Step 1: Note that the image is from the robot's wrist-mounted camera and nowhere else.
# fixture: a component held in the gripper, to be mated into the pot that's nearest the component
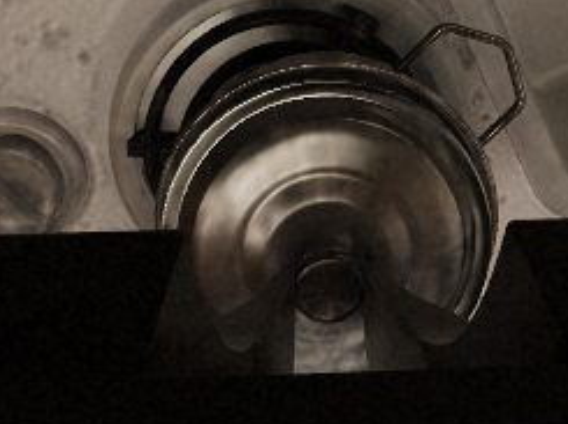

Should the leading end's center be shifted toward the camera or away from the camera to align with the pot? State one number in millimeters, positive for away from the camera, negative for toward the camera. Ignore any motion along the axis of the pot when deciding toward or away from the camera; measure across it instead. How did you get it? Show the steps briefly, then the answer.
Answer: Leading end at [326, 240], pot at [327, 225]
Gap along the axis ≈ 7.4 mm
Pushed straight in, it lands at [326, 223]
Its miss has a component of 2.4 px toward the camera
Scale that way ≈ 3.13 px/mm
Offset = 2.4 / 3.13 = 0.8 mm
Answer: 0.8
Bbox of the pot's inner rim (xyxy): [161, 68, 492, 368]
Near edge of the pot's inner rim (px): [321, 67]
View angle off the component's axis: 31°
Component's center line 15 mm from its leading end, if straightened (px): [328, 279]
